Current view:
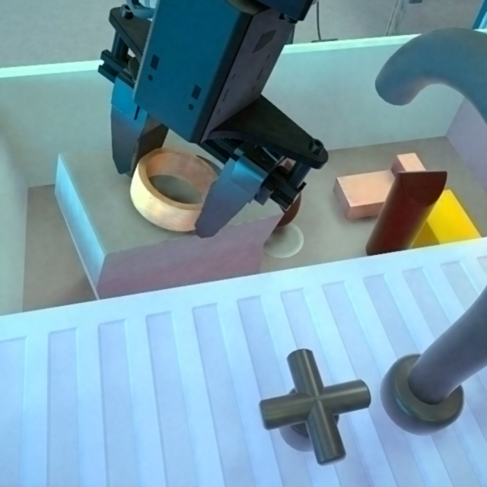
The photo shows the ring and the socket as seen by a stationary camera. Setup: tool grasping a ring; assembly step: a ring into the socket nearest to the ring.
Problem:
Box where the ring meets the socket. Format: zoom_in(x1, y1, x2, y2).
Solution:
zoom_in(70, 80, 300, 310)
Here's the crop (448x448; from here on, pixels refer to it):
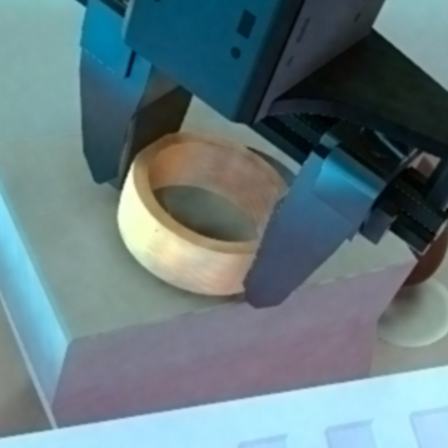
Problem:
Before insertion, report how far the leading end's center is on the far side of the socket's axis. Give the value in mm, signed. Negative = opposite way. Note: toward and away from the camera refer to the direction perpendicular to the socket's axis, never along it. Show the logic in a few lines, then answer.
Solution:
Leading end at (198, 232), socket at (241, 200)
Gap along the axis ≈ 1.6 mm
Pushed straight in, it lands at (197, 236)
Its miss has a component of 50.6 px closer to the camera
Scale that way ≈ 2.82 px/mm
Offset = 50.6 / 2.82 = 17.9 mm
Final answer: -17.9
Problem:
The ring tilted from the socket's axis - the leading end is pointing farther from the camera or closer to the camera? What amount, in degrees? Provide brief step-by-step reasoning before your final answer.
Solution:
Leading end at (198, 232)
10 mm back along its center line: (210, 204)
If it were straight, that would be at (209, 206)
The difference has a component of 2.0 px farther from the camera
At about 2.98 px/mm, that's 2.0 / 2.98 = 0.7 mm
Its back end leans asin(0.7 / 10) = 4° that way, so its leading end points closer to the camera
Final answer: Closer, 4°
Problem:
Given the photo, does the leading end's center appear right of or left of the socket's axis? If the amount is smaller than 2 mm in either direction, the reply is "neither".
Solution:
Left
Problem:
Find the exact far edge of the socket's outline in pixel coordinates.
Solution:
(261, 151)
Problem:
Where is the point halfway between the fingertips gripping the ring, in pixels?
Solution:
(200, 228)
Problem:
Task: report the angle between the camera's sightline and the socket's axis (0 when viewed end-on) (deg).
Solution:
46°
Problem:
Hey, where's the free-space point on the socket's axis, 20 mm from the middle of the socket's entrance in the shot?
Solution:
(264, 146)
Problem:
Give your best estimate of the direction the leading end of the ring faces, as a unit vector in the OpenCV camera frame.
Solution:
[-0.39, 0.61, 0.69]
